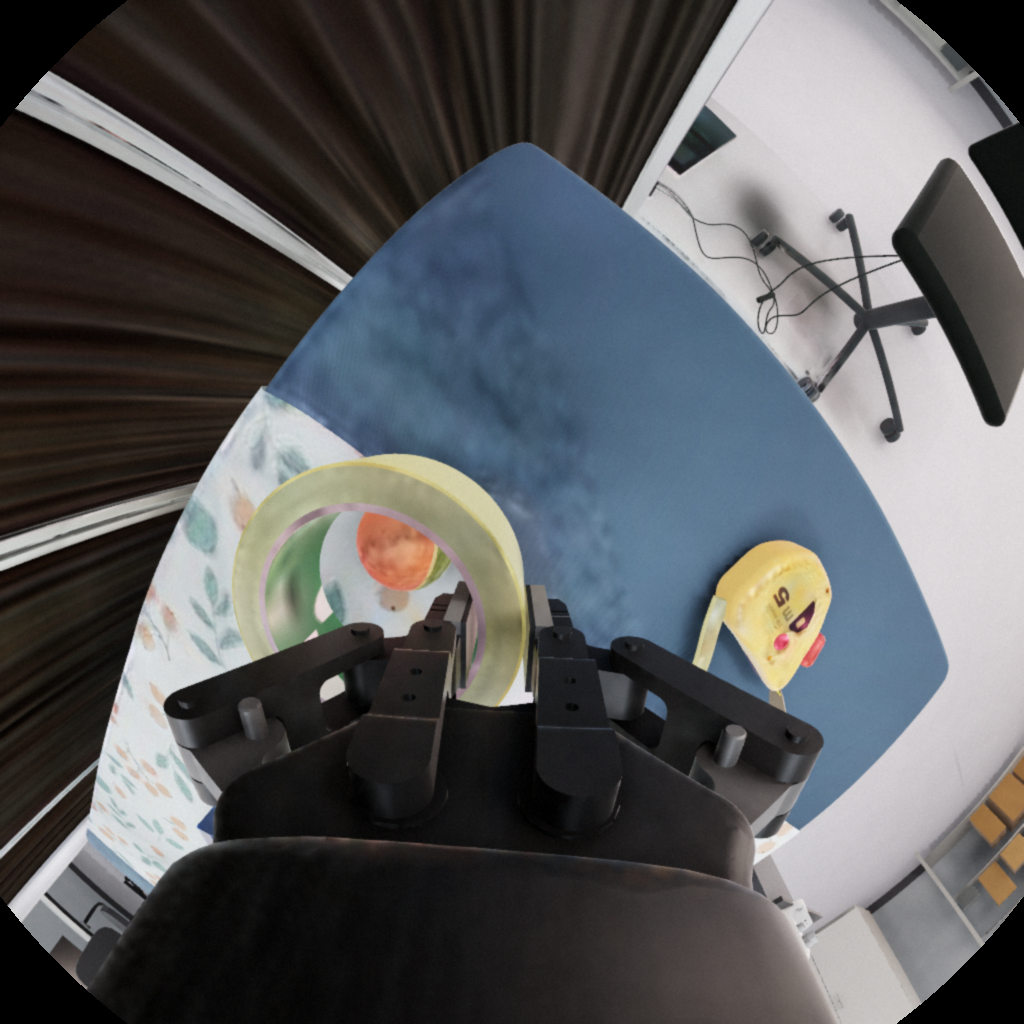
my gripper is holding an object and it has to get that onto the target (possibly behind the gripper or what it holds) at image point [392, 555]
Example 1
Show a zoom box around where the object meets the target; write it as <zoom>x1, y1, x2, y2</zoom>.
<zoom>200, 410, 610, 820</zoom>
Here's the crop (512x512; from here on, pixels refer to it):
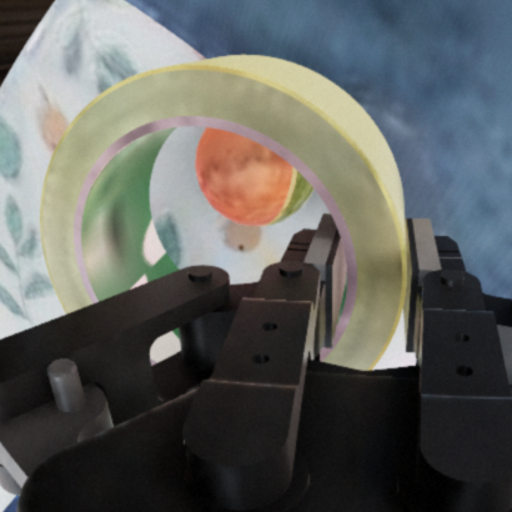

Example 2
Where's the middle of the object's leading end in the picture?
(249, 210)

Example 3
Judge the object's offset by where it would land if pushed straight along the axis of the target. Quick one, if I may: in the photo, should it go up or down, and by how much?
Up, 6.8 mm

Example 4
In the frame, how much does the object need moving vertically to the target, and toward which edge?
6.8 mm, toward the top edge

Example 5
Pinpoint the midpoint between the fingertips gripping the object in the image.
(374, 258)

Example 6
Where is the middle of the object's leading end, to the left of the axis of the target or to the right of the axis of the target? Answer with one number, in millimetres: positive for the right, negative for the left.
5.8

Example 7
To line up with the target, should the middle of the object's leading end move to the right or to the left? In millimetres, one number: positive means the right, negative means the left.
-5.8

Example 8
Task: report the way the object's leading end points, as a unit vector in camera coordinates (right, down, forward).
[0.01, -0.18, 0.98]

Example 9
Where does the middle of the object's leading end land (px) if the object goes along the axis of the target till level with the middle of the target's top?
(256, 200)

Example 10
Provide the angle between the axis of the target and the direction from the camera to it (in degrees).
24

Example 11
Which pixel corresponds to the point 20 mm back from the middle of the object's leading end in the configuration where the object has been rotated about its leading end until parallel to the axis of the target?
(232, 233)

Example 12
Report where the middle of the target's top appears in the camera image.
(239, 181)

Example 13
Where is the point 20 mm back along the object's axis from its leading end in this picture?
(233, 231)
